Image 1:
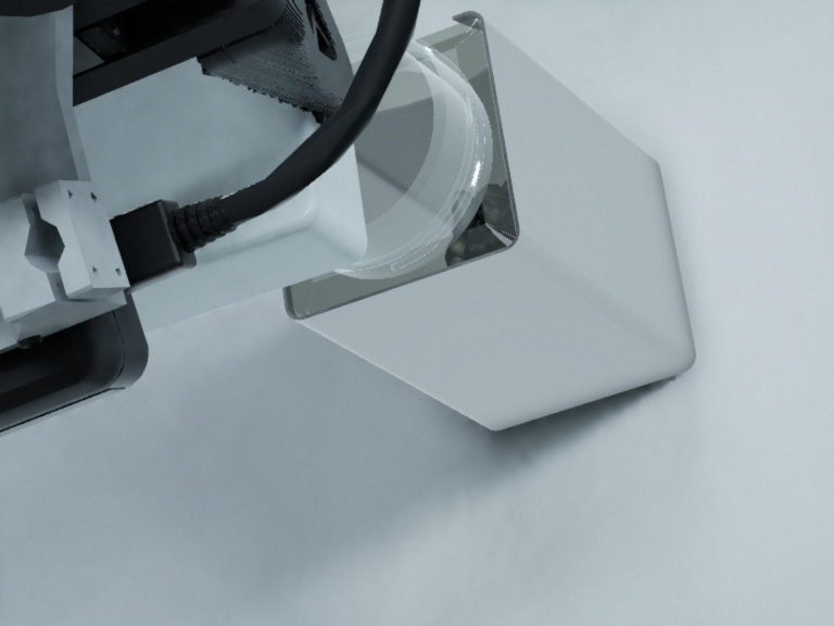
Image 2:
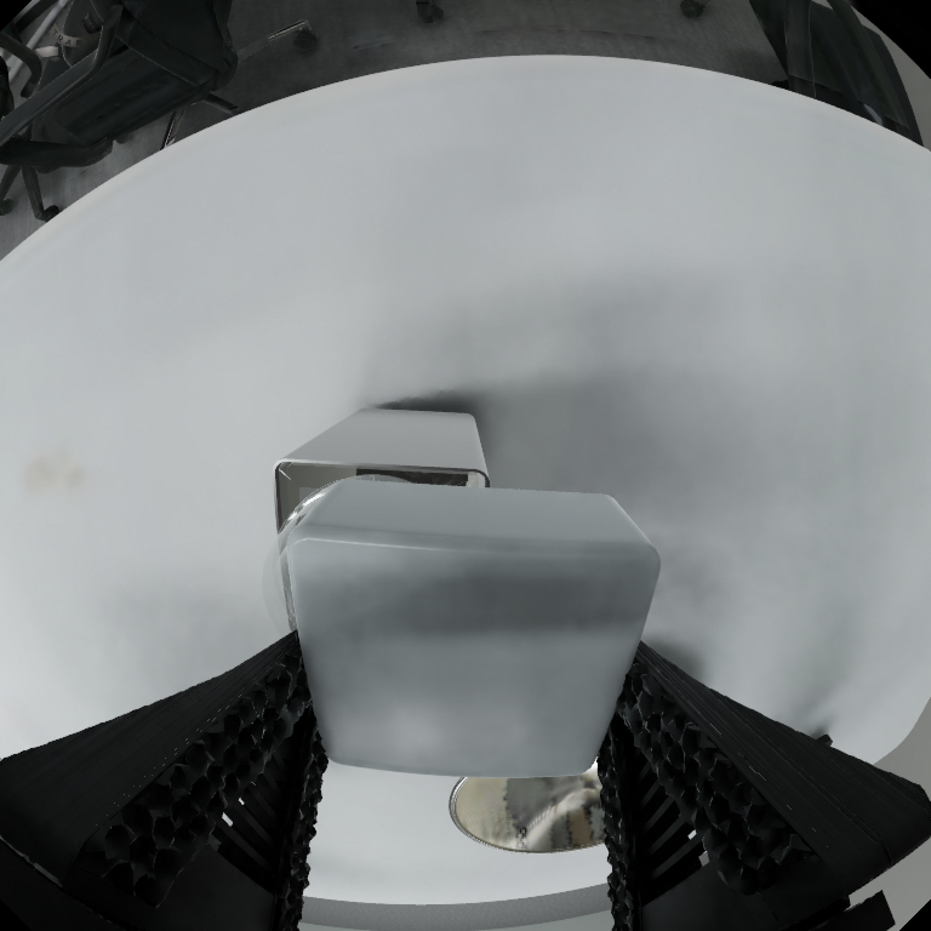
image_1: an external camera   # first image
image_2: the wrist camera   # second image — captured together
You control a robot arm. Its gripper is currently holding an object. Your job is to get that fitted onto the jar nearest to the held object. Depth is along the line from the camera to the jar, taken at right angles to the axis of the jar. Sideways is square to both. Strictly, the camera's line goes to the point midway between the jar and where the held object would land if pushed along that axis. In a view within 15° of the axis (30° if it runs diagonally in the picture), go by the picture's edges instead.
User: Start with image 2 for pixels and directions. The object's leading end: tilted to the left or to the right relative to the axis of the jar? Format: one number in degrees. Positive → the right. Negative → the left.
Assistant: 1

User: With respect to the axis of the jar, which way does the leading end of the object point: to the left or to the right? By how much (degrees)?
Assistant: 1° right

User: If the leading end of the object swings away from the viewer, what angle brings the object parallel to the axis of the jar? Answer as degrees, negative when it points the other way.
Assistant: 1

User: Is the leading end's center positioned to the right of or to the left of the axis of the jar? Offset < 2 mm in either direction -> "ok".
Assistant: Right

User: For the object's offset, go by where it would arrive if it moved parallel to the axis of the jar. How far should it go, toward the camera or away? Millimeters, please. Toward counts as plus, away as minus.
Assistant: -6.5 mm

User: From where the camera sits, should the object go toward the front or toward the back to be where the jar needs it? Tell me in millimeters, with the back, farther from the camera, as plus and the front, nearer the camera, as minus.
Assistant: +6.5 mm

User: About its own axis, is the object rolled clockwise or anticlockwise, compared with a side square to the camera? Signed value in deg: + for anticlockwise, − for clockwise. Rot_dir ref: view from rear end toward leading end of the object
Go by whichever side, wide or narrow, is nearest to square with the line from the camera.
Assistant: -3
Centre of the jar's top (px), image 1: (339, 134)
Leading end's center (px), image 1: (232, 176)
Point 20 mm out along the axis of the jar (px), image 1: (293, 103)
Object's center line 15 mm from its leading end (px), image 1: (198, 151)
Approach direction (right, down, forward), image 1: [0.46, 0.28, 0.84]
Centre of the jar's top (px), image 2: (363, 606)
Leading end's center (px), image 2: (467, 613)
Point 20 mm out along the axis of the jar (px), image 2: (345, 659)
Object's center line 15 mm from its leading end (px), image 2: (466, 657)
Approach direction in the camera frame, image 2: [-0.02, -0.26, 0.97]
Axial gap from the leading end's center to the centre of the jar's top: 5.3 mm
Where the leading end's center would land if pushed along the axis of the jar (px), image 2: (466, 600)
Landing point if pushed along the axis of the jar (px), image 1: (245, 183)

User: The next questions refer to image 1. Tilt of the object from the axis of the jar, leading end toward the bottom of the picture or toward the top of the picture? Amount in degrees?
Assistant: 2° down

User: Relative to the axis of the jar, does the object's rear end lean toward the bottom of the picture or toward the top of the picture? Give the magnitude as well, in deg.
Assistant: 2° up
